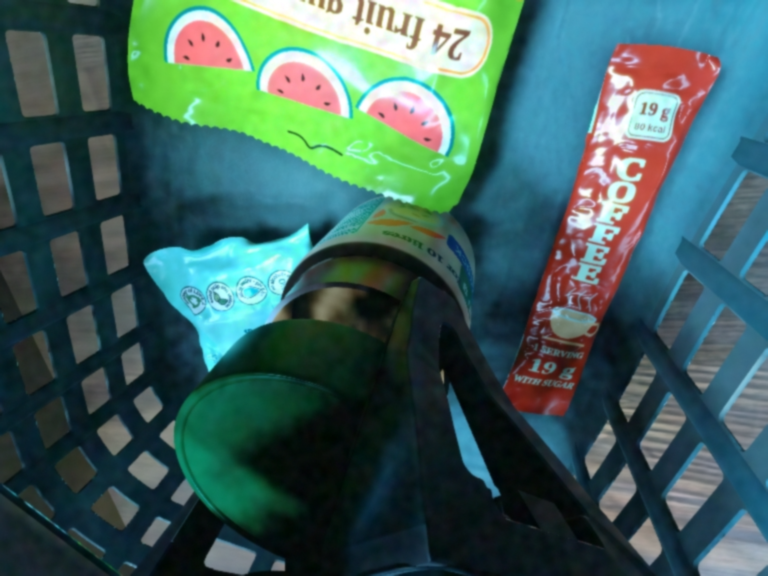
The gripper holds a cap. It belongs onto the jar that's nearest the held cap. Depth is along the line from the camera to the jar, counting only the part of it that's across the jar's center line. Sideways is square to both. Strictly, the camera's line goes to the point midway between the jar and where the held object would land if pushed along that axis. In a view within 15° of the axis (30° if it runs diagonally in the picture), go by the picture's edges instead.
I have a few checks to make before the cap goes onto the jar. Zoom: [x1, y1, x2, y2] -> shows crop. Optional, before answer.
[130, 210, 460, 540]
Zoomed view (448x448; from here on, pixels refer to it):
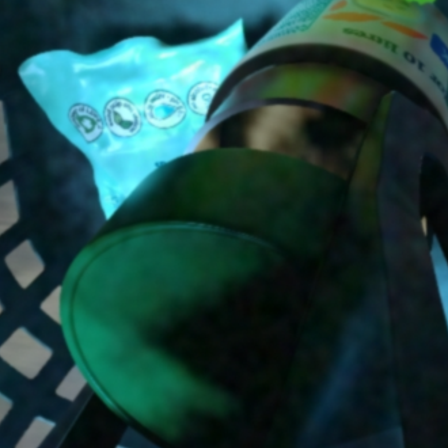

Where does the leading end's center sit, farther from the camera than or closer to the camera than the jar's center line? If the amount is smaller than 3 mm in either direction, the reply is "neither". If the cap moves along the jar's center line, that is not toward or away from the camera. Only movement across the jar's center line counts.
Farther

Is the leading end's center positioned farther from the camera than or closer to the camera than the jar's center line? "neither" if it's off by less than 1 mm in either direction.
Farther

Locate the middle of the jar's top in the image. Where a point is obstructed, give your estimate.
(300, 216)

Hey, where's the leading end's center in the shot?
(270, 289)

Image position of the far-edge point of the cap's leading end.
(227, 379)

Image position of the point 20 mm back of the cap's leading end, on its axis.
(230, 372)

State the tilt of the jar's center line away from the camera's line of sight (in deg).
41°

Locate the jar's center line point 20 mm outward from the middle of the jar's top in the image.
(271, 278)

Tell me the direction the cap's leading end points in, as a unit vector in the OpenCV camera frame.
[0.24, -0.46, 0.86]

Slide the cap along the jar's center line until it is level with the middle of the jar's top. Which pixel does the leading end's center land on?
(295, 234)

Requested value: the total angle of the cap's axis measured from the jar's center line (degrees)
1°
